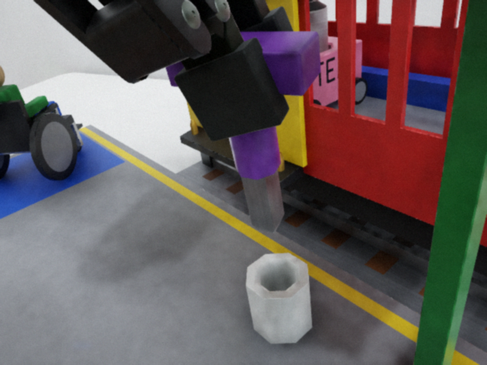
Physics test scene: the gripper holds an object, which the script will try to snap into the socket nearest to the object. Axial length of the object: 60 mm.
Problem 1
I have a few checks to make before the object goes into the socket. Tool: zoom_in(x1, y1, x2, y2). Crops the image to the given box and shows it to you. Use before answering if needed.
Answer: zoom_in(150, 140, 340, 330)
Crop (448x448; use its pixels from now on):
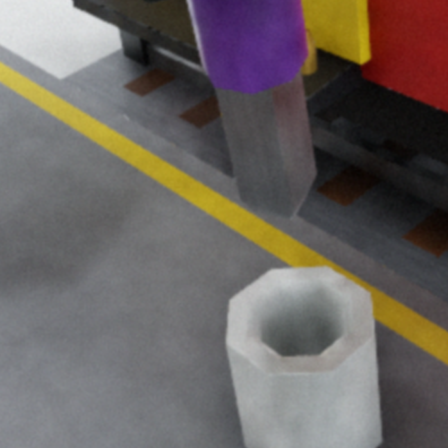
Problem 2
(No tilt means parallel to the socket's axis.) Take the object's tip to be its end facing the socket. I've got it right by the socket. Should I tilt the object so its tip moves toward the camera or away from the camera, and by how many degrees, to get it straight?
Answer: Tip toward the camera, 7°
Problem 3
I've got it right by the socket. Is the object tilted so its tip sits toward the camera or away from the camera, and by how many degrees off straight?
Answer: Tip away from the camera, 7°
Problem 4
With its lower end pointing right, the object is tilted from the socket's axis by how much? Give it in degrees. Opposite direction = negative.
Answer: 2
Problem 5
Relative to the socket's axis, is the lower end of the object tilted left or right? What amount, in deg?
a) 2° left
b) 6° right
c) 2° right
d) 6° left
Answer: c
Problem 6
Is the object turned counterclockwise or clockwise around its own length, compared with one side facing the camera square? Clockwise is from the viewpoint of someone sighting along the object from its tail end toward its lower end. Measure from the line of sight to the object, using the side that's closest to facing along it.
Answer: clockwise
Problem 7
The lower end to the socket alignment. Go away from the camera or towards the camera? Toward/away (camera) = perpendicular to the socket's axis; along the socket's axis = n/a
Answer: away
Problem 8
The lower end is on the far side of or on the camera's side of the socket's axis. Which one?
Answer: camera's side
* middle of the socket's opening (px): (299, 316)
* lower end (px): (281, 202)
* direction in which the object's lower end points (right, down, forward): [0.17, 0.77, 0.62]
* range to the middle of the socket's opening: 14.5 cm
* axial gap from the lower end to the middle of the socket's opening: 24.0 mm
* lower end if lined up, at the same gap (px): (283, 191)
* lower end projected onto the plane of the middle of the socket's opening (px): (297, 327)
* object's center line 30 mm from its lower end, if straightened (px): (256, 4)
